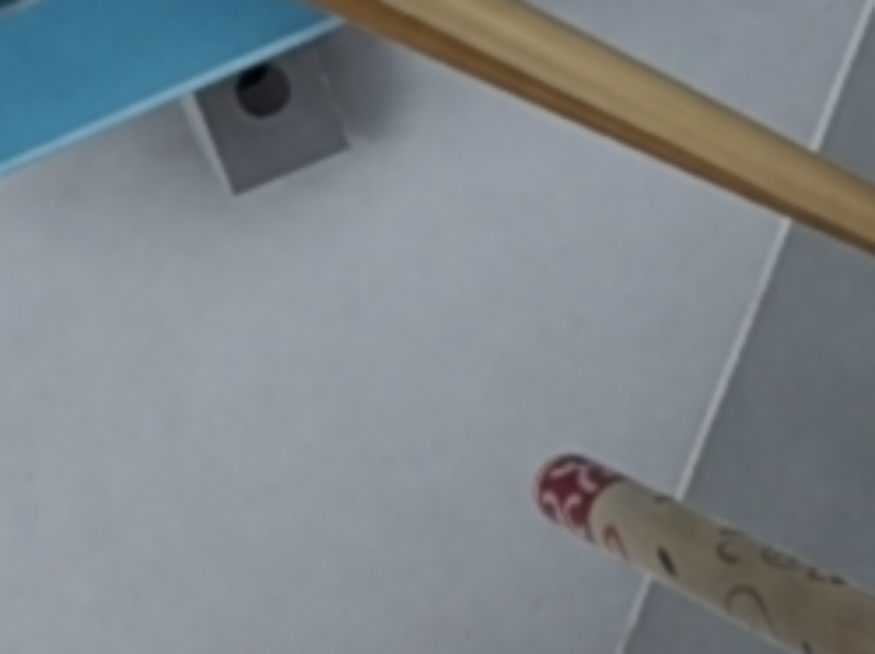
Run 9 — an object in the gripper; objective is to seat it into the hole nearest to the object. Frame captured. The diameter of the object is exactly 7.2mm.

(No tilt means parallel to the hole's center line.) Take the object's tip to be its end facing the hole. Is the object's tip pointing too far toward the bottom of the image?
Yes
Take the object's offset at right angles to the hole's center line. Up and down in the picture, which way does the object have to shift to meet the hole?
Down
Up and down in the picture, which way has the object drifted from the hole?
Up
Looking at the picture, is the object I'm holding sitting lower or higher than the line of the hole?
higher
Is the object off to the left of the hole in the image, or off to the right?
It's off to the left.
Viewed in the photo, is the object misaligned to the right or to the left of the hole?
Left
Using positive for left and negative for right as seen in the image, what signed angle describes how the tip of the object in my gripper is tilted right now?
4°
